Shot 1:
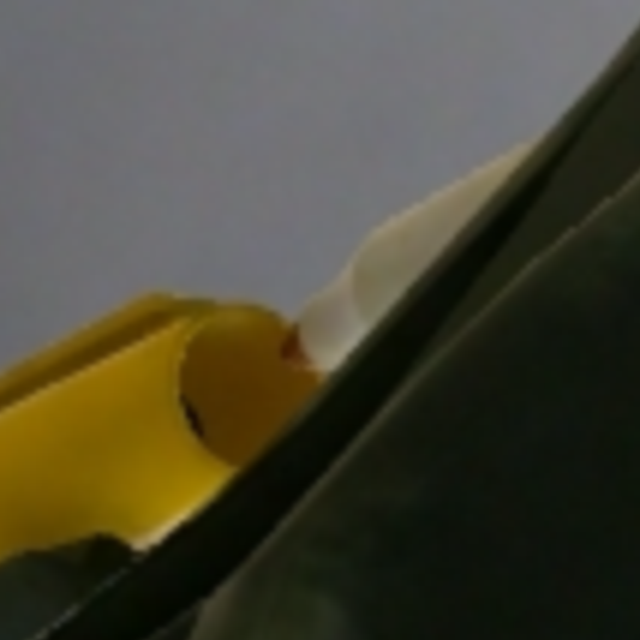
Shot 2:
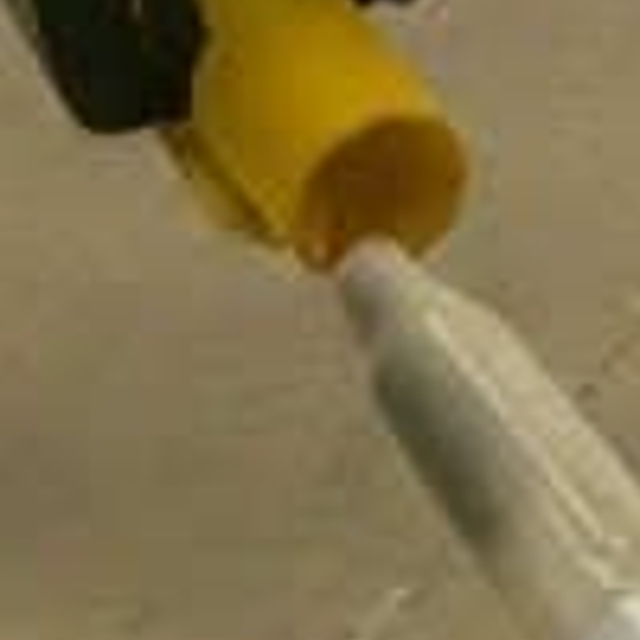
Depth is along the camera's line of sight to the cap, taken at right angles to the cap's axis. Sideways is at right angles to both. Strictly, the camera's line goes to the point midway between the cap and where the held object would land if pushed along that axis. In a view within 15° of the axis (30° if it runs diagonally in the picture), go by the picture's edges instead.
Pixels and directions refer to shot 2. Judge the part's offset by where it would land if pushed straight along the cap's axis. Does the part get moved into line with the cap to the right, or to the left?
right
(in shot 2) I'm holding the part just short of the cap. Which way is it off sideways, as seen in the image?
Left.
